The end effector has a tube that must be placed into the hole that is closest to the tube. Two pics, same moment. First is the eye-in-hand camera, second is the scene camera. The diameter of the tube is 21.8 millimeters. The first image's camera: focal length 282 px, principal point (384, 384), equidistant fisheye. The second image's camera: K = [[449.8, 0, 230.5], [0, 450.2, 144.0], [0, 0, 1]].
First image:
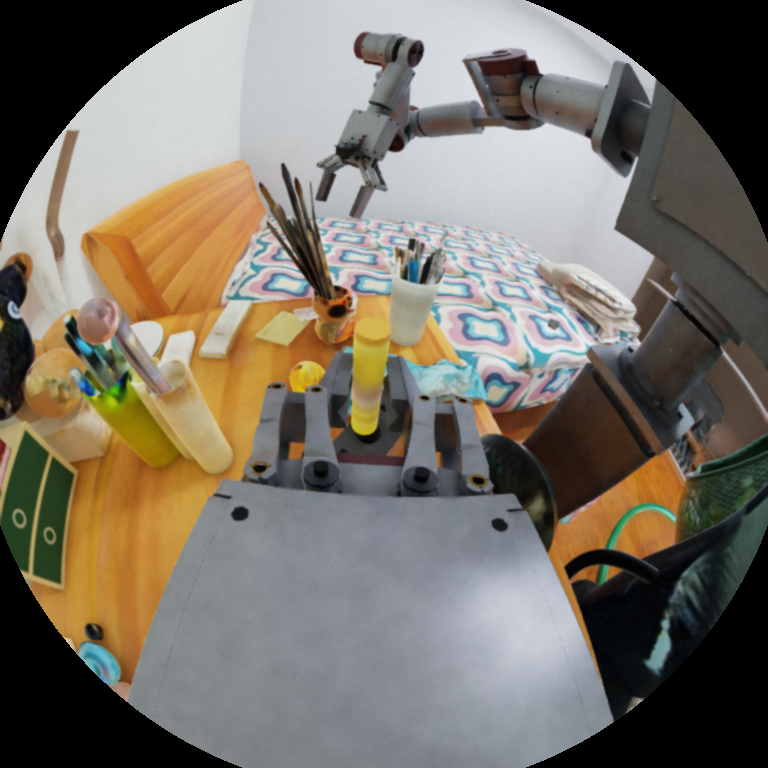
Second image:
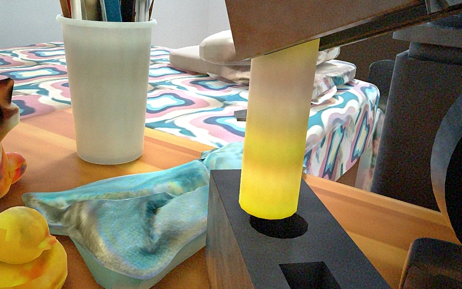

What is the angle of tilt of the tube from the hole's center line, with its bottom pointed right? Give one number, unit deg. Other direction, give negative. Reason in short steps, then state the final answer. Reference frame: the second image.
Bottom at (267, 204)
50 mm back along its center line: (282, 74)
If it were straight, that would be at (282, 74)
The difference has a component of 0.1 px left
At about 2.96 px/mm, that's 0.1 / 2.96 = 0.0 mm
Its back end leans asin(0.0 / 50) = 0° that way
Answer: 0
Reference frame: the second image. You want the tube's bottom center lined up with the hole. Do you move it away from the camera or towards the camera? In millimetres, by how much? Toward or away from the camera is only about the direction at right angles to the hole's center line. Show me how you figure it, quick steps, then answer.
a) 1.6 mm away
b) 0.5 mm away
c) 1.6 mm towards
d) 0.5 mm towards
The second image: bottom at (267, 204), hole at (278, 222)
The first image: bottom at (364, 424), hole at (368, 432)
Let g be the gap along the axis, d the offset away from the second image's camera, and s the offset to the right in the second image
s ≈ -4.8 mm
In the second image it looks 6.1 mm out along the axis: 0.87 g + 0.49 d + 0.01 s = 6.1
In the first image it looks -4.4 mm across the axis (right is positive): 0.73 d + 0.68 s = -4.4
Solving: g = 7.9 mm, d = -1.6 mm
Answer: a
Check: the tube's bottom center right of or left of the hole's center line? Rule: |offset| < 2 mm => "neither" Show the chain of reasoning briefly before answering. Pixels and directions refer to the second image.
Bottom at (267, 204), hole at (278, 222)
Gap along the axis ≈ 7.9 mm
Pushed straight in, it lands at (265, 222)
Its miss has a component of 12.5 px left
Scale that way ≈ 2.61 px/mm
Offset = 12.5 / 2.61 = 4.8 mm
Answer: Left
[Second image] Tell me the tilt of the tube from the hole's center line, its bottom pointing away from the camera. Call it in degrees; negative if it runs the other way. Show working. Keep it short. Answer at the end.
If it were straight, the tube would be seen about 63° from end-on
It's seen about 61° from end-on
Its back end leans 63 - 61 = 2° towards the camera, so its bottom points away from the camera
Answer: 2
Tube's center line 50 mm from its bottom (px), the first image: (367, 386)
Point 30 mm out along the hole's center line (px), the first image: (371, 412)
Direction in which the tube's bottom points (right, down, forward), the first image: [-0.10, 0.66, 0.74]
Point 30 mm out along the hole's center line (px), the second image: (287, 150)
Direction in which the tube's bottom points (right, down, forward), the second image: [-0.07, 0.93, 0.37]
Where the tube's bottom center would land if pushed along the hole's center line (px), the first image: (363, 429)
